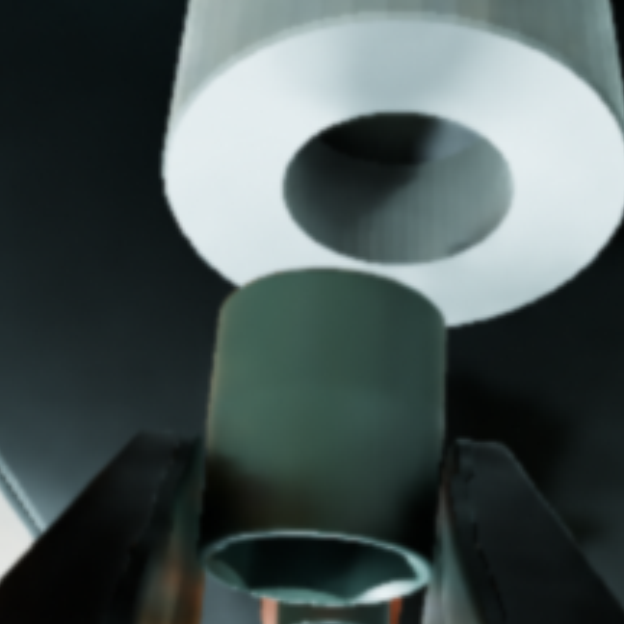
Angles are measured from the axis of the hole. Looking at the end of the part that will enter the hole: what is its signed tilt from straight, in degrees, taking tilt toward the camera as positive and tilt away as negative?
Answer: 9.1°
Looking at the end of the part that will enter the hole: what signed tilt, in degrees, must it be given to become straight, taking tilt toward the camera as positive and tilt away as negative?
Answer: -9.1°
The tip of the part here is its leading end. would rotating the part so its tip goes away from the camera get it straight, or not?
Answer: yes
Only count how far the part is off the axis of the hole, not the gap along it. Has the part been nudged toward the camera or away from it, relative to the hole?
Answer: Toward it
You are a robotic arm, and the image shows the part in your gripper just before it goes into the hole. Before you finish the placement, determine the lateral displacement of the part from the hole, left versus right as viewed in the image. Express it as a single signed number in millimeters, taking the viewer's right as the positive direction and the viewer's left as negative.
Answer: -4.6 mm
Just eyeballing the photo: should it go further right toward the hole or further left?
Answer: It should go further right.
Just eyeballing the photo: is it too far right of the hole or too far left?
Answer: It's too far left.
